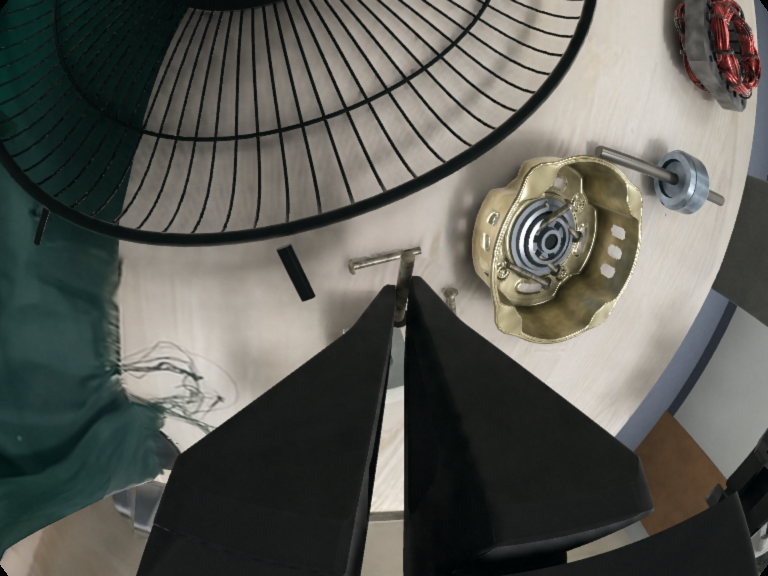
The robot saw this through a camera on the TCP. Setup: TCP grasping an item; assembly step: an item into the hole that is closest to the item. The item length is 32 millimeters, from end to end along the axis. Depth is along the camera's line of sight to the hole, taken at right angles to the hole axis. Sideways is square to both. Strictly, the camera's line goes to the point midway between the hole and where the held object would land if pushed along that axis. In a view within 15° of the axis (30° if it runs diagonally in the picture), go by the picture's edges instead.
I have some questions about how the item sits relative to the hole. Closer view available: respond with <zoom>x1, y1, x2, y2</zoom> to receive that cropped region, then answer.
<zoom>320, 290, 480, 450</zoom>
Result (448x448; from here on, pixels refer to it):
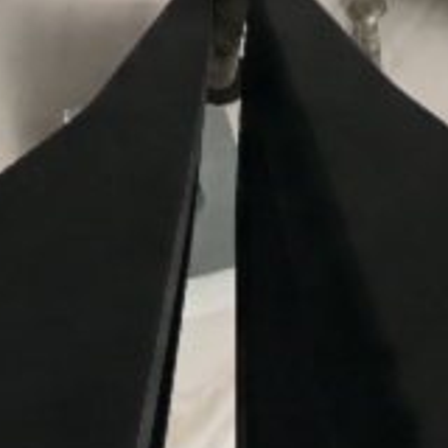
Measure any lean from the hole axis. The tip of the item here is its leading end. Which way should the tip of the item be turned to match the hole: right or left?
Left
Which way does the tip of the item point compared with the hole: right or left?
Right
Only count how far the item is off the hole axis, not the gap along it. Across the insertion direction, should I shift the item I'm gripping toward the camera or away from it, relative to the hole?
I should shift it toward the camera.
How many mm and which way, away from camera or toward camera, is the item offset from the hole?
2.8 mm away from the camera.
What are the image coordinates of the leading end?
[216, 86]
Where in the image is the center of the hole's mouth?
[169, 199]
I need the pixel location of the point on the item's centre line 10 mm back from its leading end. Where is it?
[223, 41]
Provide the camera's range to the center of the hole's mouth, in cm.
13.5 cm
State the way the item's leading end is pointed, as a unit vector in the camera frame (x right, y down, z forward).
[-0.05, 0.57, 0.82]
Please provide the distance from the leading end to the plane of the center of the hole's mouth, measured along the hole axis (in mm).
31.9
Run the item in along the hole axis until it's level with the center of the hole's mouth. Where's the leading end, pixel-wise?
[169, 179]
